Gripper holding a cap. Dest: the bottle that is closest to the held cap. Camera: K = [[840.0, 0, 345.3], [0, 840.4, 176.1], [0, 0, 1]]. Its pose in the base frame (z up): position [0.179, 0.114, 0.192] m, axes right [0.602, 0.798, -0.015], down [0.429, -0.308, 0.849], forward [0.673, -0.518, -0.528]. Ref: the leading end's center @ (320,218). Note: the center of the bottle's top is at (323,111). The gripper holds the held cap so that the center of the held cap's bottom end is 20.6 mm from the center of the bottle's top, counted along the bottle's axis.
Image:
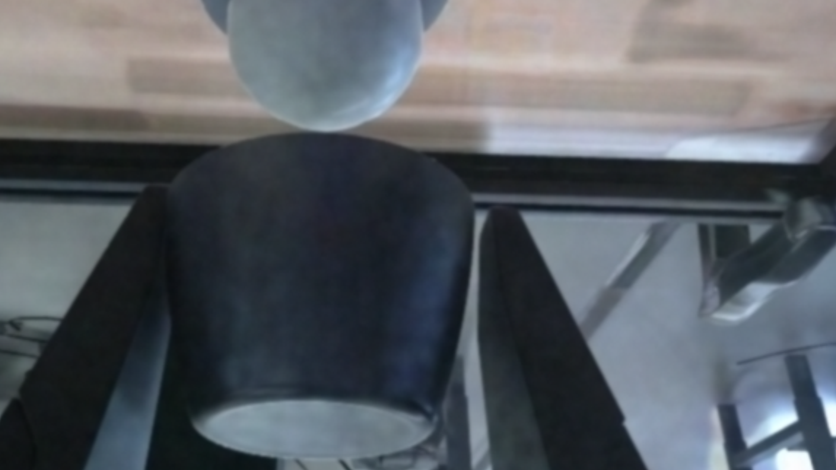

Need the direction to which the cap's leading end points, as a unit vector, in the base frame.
[0.00, 0.01, -1.00]

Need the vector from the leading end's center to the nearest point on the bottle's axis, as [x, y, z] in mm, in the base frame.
[1.1, -1.1, 0.0]

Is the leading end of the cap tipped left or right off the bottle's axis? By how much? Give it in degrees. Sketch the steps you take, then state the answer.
Leading end at (320,218)
30 mm back along its center line: (312,423)
If it were straight, that would be at (313,423)
The difference has a component of 1.3 px left
At about 7.8 px/mm, that's 1.3 / 7.8 = 0.2 mm
Its rear end leans asin(0.2 / 30) = 0° that way
Answer: 0°

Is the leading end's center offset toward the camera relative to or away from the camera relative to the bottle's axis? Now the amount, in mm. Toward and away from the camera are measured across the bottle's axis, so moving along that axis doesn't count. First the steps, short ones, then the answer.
Leading end at (320,218), bottle at (323,111)
Gap along the axis ≈ 20.6 mm
Pushed straight on, it lands at (324,105)
Its miss has a component of 5.8 px toward the camera
Scale that way ≈ 3.71 px/mm
Offset = 5.8 / 3.71 = 1.6 mm
Answer: 1.6 mm toward
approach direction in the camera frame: [0.01, -0.85, 0.53]
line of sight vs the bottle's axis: 54°
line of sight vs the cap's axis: 61°
